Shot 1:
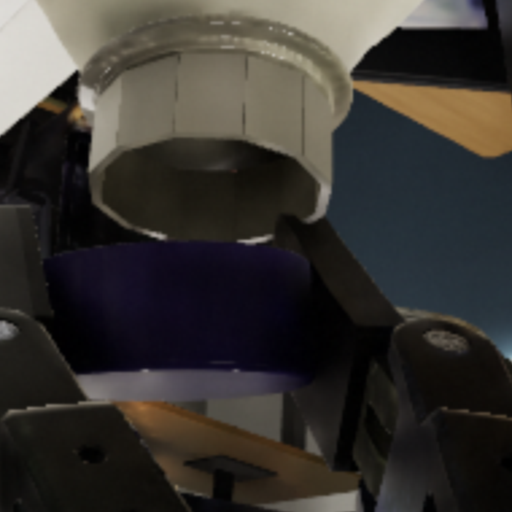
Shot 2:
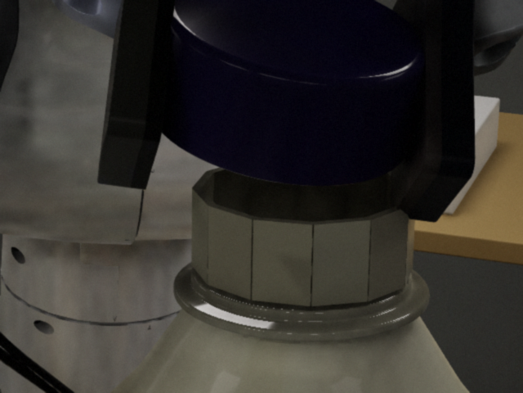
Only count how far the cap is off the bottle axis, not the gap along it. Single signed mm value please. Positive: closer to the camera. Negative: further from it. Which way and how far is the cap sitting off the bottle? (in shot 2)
4.3

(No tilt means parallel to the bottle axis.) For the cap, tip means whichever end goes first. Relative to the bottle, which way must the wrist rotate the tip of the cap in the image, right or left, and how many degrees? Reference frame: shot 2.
Right, 9 degrees

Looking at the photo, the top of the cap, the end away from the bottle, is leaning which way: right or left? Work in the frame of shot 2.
right

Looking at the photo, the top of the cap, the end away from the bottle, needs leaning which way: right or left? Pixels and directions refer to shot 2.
left

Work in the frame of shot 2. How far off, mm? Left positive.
4.6 mm

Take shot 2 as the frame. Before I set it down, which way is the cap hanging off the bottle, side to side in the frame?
Left

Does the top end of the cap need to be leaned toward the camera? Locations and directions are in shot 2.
No

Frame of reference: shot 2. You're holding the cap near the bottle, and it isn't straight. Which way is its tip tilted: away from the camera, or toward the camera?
away

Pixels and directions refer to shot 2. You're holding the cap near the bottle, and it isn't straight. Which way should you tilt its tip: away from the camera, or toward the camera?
toward
